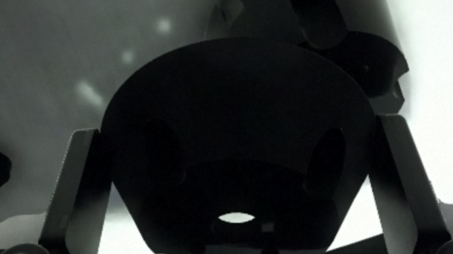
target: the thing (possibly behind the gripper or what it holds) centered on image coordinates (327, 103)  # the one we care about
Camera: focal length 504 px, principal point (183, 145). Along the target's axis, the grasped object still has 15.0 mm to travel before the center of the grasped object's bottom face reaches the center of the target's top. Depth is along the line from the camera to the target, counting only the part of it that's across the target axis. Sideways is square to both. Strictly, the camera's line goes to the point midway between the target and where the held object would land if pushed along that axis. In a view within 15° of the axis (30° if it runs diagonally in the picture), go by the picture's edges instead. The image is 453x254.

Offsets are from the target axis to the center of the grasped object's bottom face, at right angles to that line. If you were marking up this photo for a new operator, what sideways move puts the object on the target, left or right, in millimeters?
Right, 29 mm
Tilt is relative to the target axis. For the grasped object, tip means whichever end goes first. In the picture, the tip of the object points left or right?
right
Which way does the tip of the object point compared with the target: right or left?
Right
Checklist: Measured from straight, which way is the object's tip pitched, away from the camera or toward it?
The tip is pitched 3.9° away from the camera.
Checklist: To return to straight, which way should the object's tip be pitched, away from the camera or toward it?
The tip should be pitched 3.9° toward the camera.
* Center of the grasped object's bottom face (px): (235, 155)
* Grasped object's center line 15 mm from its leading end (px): (236, 198)
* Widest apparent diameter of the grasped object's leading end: 277 px
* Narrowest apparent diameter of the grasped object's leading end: 199 px
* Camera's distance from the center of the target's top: 15.3 cm
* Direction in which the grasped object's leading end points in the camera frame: [0.06, -0.69, 0.72]
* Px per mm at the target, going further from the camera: 2.5
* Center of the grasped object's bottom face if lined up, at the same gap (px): (344, 138)
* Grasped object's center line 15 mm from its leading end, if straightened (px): (245, 198)
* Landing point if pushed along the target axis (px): (226, 119)
